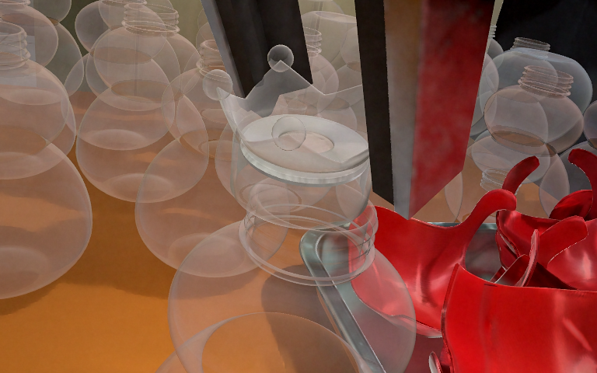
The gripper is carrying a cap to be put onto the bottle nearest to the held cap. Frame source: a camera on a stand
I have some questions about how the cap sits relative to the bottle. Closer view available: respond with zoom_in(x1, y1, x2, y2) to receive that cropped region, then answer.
zoom_in(120, 10, 420, 310)
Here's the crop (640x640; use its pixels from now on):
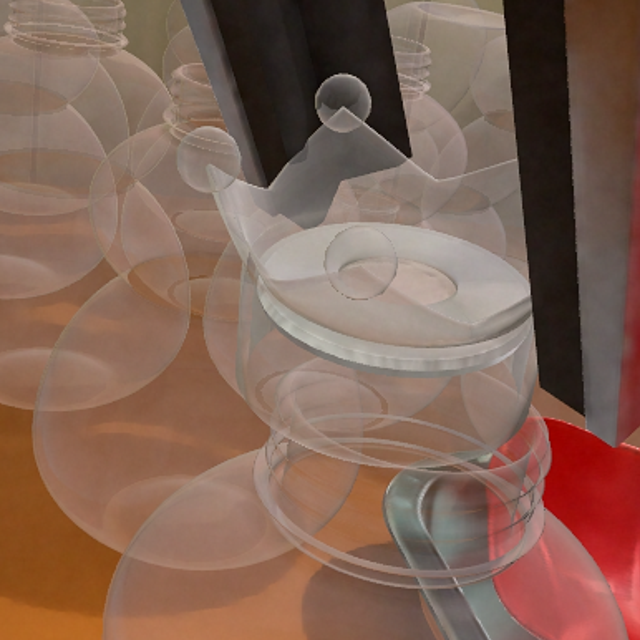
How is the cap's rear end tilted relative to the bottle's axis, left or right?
Left
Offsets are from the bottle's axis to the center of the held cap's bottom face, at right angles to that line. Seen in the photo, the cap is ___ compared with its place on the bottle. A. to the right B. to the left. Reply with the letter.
B
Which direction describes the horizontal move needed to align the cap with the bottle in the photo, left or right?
Right
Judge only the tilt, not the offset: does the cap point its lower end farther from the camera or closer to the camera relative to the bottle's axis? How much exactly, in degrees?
Farther, 8 deg
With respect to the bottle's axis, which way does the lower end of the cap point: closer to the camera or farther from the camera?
Farther
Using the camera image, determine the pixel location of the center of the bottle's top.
(413, 405)
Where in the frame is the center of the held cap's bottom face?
(383, 378)
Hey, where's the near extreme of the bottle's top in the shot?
(402, 473)
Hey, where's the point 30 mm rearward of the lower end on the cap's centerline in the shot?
(414, 165)
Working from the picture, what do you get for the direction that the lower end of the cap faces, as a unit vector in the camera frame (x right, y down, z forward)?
[-0.12, 0.83, 0.54]
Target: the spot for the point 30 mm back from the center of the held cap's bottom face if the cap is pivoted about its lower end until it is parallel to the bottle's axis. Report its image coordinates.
(425, 155)
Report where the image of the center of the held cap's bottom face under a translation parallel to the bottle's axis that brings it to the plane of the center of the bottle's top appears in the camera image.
(379, 402)
